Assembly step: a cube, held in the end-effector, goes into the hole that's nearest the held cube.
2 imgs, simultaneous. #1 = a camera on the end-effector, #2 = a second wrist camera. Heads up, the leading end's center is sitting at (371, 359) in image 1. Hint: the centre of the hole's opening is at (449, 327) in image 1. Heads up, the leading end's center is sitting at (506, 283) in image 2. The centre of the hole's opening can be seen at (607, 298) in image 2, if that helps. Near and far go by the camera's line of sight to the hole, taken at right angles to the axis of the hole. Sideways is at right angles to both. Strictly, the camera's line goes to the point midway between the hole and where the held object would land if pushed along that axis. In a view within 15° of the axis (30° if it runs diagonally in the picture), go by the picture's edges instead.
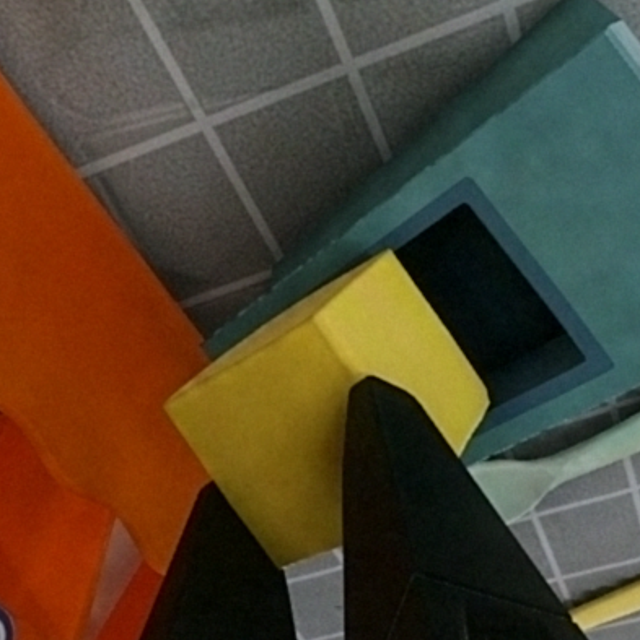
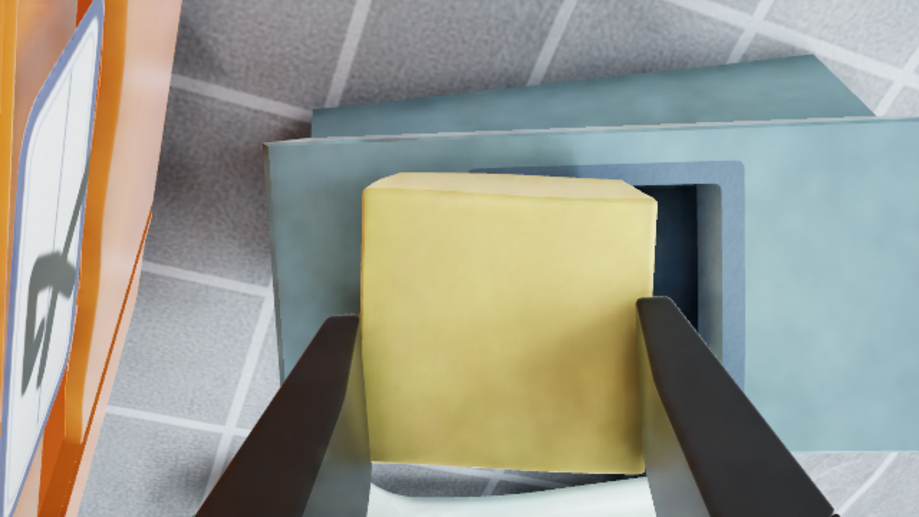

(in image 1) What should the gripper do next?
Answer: Turn the cube 4 degrees counterclockwise, as seen from its tail end. Move the cube 8 mm right and 14 mm to the near side. Then slide it straight in.

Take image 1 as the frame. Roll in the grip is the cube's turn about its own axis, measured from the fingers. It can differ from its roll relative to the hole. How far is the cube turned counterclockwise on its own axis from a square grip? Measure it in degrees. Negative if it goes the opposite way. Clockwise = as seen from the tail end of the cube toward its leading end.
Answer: -6
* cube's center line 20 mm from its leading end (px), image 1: (330, 411)
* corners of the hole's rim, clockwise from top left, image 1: (327, 298), (466, 199), (588, 360), (435, 439)
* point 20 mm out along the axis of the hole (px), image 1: (416, 376)
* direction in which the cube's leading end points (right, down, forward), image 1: [0.37, -0.32, 0.87]
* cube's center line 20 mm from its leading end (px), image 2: (504, 313)
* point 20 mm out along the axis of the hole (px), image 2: (619, 327)
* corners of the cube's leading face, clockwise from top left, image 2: (397, 169), (626, 178), (612, 394), (392, 383)
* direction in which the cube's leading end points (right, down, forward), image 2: [0.06, -0.17, 0.98]
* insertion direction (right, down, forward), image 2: [0.08, -0.16, 0.98]
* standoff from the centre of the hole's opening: 4 mm
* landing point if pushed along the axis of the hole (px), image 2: (507, 279)
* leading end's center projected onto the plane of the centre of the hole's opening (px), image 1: (379, 350)

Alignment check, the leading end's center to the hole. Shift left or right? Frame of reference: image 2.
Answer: right
